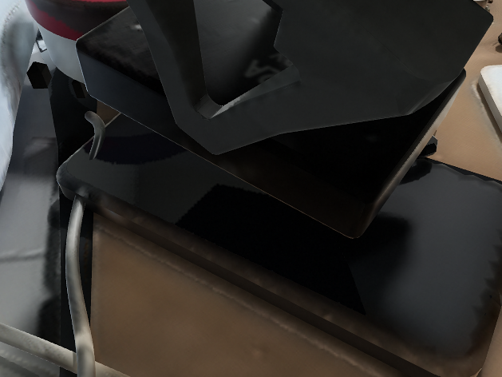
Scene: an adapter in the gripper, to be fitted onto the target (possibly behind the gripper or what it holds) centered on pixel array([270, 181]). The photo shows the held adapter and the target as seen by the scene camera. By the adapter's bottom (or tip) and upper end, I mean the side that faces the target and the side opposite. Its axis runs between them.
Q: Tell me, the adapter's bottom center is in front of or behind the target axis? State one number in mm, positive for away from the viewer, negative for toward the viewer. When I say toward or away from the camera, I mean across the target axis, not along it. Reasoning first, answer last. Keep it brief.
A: Bottom at (266, 106), target at (270, 181)
Gap along the axis ≈ 33.1 mm
Pushed straight on, it lands at (269, 182)
Its miss has a component of 0.7 px toward the viewer
Scale that way ≈ 1.96 px/mm
Offset = 0.7 / 1.96 = 0.4 mm
So: -0.4
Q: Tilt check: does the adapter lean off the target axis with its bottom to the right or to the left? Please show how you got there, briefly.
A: Bottom at (266, 106)
20 mm back along its center line: (272, 54)
If it were straight, that would be at (264, 48)
The difference has a component of 8.0 px to the right
At about 3.57 px/mm, that's 8.0 / 3.57 = 2.2 mm
Its upper end leans asin(2.2 / 20) = 6° that way, so its bottom points to the left
So: left
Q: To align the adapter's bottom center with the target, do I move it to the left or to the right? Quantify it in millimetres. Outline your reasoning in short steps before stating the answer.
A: Bottom at (266, 106), target at (270, 181)
Gap along the axis ≈ 33.1 mm
Pushed straight on, it lands at (269, 182)
Its miss has a component of 1.0 px to the left
Scale that way ≈ 2.79 px/mm
Offset = 1.0 / 2.79 = 0.4 mm
So: right, 0.4 mm
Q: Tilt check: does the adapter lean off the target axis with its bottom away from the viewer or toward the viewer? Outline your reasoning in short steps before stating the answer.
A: If it were straight, the adapter would be seen about 54° from end-on
It's seen about 47° from end-on
Its upper end leans 54 - 47 = 7° toward the viewer, so its bottom points away from the viewer
So: away
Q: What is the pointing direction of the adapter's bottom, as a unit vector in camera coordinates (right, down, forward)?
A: [-0.05, 0.61, 0.79]
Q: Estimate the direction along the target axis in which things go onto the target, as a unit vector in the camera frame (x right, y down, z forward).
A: [0.06, 0.70, 0.71]
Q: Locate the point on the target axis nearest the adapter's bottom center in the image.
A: (267, 106)
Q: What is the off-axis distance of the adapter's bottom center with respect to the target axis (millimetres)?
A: 0.5 mm
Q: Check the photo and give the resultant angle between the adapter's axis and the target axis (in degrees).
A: 10 degrees
